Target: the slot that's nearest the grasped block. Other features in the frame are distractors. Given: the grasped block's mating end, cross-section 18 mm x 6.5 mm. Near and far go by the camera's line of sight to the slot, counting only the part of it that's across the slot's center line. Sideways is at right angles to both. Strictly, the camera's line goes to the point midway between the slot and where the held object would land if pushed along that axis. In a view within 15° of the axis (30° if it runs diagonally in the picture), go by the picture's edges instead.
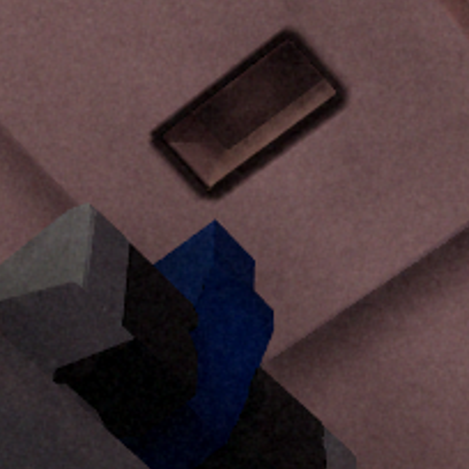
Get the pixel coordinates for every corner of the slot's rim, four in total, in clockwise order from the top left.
(157, 138), (287, 37), (338, 94), (207, 192)
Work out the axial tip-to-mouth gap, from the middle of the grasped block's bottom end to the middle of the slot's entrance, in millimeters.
27.4
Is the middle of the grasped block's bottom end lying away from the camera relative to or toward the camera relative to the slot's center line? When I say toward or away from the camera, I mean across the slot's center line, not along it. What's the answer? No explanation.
away
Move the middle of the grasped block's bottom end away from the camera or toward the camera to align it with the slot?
toward
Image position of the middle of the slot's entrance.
(247, 116)
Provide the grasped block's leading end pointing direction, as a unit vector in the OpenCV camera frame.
[0.03, -0.46, 0.88]
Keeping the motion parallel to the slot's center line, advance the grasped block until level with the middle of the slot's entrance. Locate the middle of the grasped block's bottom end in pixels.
(225, 169)
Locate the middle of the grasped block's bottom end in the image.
(169, 287)
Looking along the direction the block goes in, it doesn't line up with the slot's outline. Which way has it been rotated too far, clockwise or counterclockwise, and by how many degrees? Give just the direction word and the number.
clockwise 2
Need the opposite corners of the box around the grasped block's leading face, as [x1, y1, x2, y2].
[84, 218, 256, 353]
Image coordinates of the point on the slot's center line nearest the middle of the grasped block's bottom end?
(193, 230)
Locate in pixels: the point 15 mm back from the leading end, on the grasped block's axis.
(161, 373)
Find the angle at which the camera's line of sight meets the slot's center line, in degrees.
27
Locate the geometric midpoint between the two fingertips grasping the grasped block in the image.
(160, 359)
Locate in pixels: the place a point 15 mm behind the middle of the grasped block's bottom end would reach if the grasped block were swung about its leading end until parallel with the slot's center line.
(133, 364)
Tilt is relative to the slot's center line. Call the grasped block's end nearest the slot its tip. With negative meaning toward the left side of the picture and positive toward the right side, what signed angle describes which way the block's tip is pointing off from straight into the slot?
-11°
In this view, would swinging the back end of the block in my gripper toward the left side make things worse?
No
